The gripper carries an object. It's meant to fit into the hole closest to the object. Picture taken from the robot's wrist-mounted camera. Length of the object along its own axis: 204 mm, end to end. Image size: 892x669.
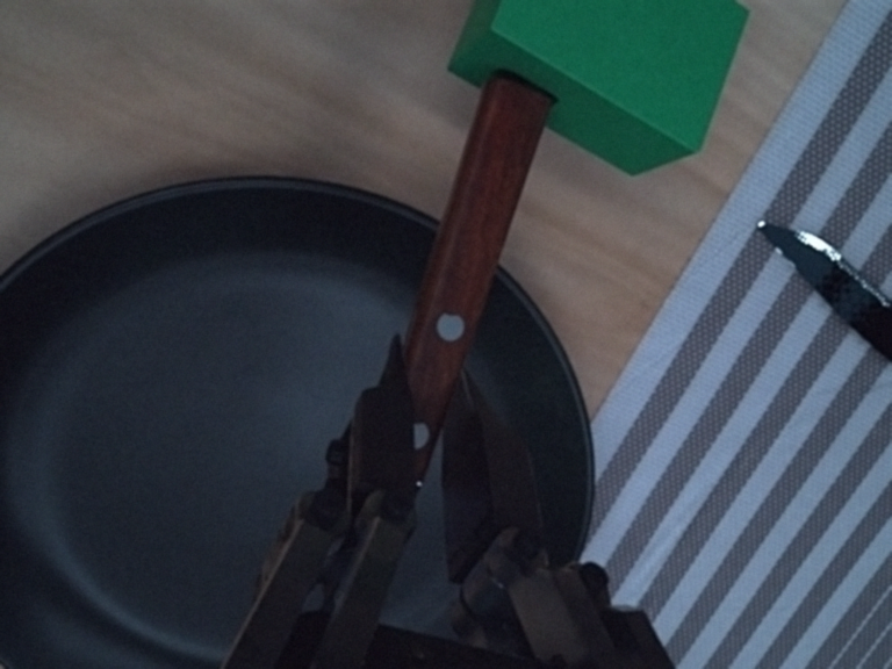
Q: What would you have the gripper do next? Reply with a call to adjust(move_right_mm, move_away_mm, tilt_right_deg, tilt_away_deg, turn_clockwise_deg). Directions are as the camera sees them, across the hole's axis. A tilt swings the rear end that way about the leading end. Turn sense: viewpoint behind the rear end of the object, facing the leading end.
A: adjust(1.0, 1.8, -4, -4, 0)
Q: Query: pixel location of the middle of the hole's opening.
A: x=522, y=89
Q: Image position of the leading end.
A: x=517, y=89
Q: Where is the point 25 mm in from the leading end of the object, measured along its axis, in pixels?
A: x=487, y=184
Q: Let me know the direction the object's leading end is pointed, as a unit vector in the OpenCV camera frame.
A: [0.30, -0.95, 0.09]
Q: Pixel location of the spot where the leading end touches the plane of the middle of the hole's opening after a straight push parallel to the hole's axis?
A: x=519, y=84
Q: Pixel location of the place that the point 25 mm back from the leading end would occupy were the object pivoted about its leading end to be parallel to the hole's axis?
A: x=481, y=179
